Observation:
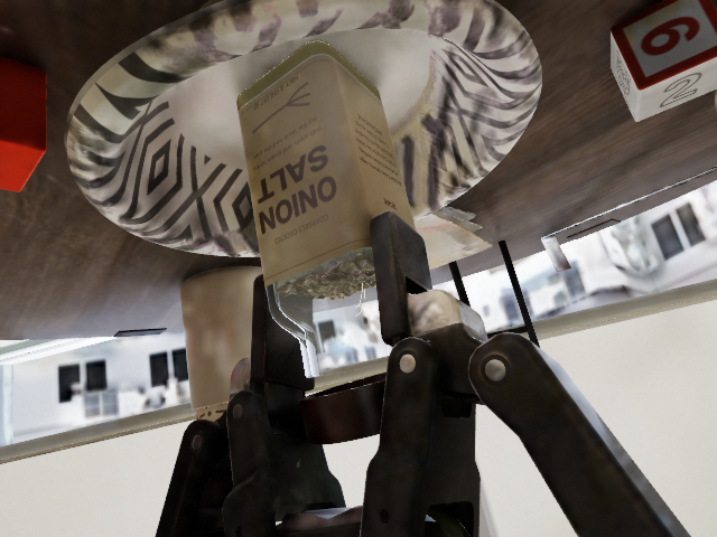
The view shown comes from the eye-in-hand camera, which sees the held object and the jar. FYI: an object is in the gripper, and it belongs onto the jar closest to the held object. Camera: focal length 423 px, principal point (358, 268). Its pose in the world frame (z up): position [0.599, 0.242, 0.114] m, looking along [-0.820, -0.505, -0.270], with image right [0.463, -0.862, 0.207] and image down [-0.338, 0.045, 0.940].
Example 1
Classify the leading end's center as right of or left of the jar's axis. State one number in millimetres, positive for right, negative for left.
-0.2

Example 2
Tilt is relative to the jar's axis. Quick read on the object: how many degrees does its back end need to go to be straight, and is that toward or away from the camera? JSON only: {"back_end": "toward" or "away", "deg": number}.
{"back_end": "toward", "deg": 3.8}

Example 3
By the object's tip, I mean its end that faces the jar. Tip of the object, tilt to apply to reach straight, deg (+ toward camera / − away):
-3.8°

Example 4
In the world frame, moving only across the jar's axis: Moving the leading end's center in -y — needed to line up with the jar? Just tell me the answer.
Yes

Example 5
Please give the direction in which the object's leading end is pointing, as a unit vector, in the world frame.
[0.03, 0.08, -1.00]

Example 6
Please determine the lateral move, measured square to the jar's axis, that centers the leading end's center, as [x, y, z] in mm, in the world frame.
[-1.3, -1.0, 0.0]

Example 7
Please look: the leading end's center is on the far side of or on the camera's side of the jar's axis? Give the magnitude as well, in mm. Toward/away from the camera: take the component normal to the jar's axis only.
Hard to tell from this view: probably between 20.0 mm to the camera's side and 8.0 mm to the far side. I'd look again from closer, or from another side.

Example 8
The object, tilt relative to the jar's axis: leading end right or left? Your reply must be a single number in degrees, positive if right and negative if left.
-3.1
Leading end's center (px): (369, 379)
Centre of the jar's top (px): (367, 364)
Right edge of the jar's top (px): (427, 351)
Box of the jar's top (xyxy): [305, 350, 427, 377]
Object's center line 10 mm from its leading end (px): (378, 412)
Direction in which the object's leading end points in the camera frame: [-0.26, -0.94, 0.20]
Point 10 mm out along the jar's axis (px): (374, 397)
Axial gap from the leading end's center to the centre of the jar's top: 4.7 mm
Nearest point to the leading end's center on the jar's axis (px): (370, 379)
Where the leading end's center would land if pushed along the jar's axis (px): (366, 364)
